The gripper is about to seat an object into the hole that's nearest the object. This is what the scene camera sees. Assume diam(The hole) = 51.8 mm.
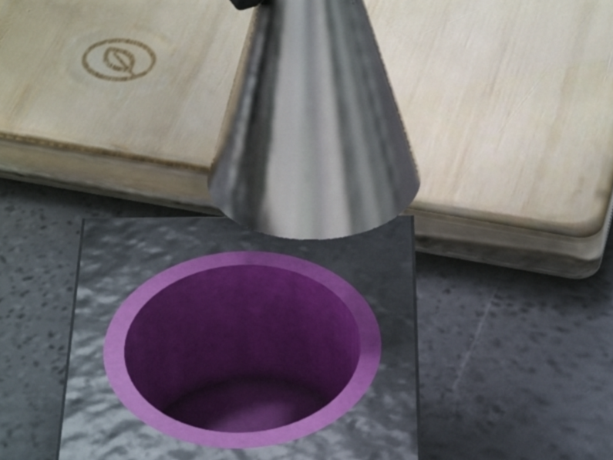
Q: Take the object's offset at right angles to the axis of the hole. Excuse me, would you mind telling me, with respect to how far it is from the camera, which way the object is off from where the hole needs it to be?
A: Too far from the camera
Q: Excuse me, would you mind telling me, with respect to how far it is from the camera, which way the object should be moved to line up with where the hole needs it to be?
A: Nearer the camera
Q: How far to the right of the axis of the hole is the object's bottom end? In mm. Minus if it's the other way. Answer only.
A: 17.2
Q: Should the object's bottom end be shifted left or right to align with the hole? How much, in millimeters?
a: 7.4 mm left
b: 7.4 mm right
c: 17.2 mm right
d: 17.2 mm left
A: d
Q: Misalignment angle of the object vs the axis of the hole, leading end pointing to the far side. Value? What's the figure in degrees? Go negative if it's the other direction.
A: -7
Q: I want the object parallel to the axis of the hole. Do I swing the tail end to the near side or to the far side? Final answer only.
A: Near side
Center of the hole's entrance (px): (242, 345)
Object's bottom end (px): (314, 178)
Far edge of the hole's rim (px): (240, 264)
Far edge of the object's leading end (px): (310, 120)
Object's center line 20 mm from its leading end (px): (312, 101)
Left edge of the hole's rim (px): (123, 350)
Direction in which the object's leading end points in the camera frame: [0.01, 0.80, 0.60]
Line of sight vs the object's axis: 56 degrees
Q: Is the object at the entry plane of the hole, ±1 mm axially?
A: No
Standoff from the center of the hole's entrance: 25.2 mm
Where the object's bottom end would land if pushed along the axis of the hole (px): (316, 262)
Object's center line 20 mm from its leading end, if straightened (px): (312, 108)
